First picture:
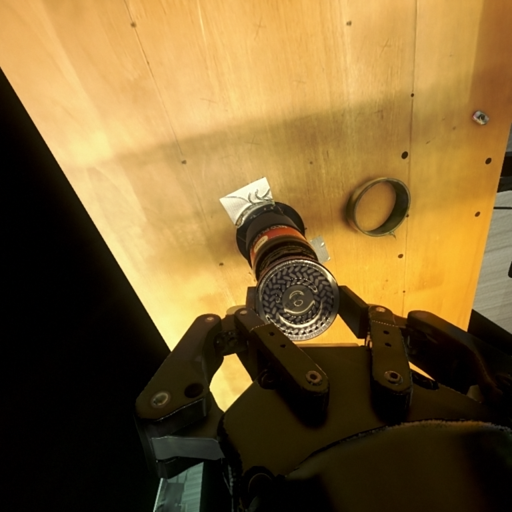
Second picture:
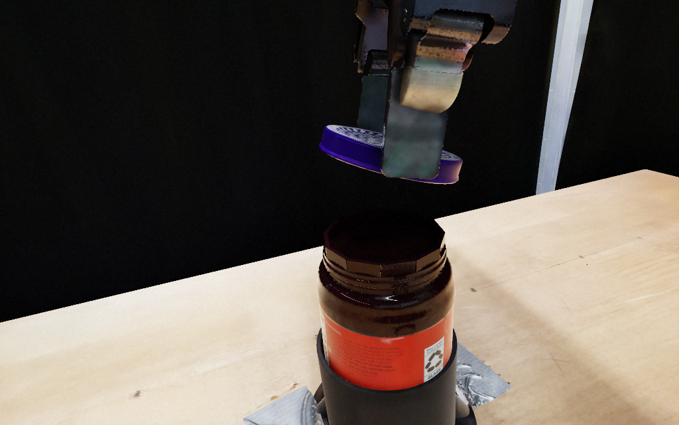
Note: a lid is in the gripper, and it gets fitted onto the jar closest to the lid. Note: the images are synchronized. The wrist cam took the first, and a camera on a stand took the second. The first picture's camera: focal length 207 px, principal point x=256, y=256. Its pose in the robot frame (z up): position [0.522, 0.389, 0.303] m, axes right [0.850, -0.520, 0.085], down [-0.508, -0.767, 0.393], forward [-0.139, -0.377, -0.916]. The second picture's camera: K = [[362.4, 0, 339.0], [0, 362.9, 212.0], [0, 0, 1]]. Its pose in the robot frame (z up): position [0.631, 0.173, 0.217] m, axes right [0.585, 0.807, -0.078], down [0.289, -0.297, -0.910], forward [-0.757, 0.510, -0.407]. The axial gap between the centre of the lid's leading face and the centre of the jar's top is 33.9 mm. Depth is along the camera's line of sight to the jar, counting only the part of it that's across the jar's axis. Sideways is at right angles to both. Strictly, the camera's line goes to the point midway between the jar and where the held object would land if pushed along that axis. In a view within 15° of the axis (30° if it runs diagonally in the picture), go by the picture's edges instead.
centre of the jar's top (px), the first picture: x=292, y=280
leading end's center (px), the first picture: x=295, y=297
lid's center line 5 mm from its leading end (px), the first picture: x=296, y=299
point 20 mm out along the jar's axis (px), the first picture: x=297, y=291
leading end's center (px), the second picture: x=387, y=161
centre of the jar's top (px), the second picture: x=382, y=232
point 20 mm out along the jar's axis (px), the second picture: x=381, y=194
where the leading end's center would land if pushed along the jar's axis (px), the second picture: x=389, y=226
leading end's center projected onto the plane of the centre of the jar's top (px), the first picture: x=286, y=276

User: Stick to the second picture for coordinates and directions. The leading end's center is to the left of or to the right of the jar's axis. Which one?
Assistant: right

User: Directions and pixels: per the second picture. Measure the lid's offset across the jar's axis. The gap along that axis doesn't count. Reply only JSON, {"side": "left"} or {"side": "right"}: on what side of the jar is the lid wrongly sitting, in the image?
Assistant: {"side": "right"}

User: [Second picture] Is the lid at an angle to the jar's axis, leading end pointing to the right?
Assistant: no

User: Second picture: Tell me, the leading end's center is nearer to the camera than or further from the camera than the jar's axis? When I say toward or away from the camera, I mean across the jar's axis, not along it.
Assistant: further

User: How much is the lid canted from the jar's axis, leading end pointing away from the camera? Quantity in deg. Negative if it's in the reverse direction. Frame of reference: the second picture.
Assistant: -7

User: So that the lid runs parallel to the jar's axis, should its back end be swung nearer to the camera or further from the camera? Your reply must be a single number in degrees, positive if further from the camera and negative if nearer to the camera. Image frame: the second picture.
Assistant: -7
